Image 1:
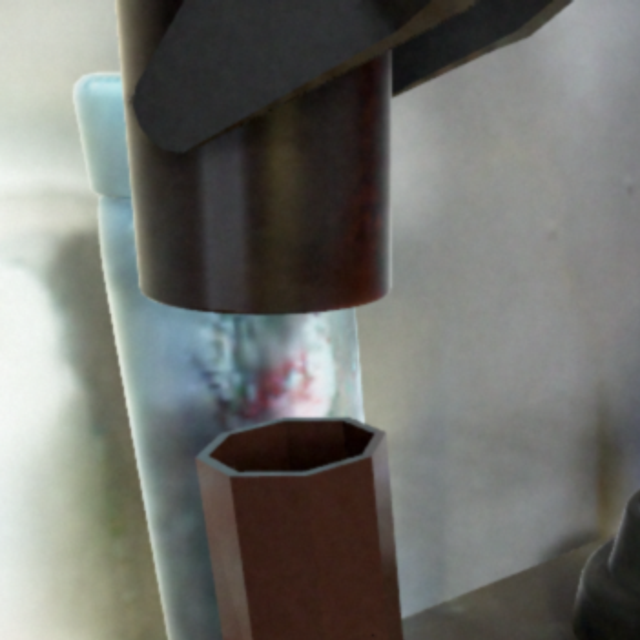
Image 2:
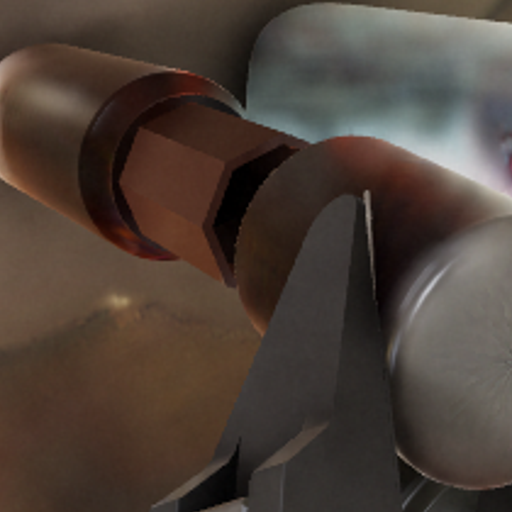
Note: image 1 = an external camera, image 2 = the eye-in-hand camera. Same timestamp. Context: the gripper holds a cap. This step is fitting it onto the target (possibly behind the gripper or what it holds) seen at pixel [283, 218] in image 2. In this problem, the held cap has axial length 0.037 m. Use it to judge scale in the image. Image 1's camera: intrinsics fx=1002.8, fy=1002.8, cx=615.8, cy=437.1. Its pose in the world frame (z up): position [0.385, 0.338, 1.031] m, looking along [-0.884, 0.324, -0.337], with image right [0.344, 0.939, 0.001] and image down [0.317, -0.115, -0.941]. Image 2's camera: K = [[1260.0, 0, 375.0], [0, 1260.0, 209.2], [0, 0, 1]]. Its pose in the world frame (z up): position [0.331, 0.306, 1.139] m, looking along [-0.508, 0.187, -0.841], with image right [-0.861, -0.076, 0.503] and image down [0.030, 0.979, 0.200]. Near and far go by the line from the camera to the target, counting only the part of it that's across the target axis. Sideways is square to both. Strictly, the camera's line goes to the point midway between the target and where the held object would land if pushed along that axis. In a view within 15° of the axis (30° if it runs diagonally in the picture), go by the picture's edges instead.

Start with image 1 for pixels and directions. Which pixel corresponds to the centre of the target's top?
[293, 444]
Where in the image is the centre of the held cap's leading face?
[270, 288]
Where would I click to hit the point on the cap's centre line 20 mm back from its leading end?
[261, 117]
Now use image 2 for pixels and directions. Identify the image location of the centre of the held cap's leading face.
[342, 249]
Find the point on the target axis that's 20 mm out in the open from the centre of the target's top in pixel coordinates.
[354, 251]
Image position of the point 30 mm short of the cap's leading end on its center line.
[474, 332]
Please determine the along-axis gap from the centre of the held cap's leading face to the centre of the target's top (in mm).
21.2 mm
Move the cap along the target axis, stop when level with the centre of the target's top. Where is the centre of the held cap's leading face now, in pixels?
[268, 214]
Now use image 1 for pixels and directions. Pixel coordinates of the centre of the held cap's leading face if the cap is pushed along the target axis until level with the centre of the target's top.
[289, 450]
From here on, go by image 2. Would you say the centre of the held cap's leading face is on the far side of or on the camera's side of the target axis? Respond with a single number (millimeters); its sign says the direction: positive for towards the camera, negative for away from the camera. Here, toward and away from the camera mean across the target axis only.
+2.5
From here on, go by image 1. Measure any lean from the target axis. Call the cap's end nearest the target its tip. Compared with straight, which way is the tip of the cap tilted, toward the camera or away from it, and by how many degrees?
Away from the camera, 1.5°
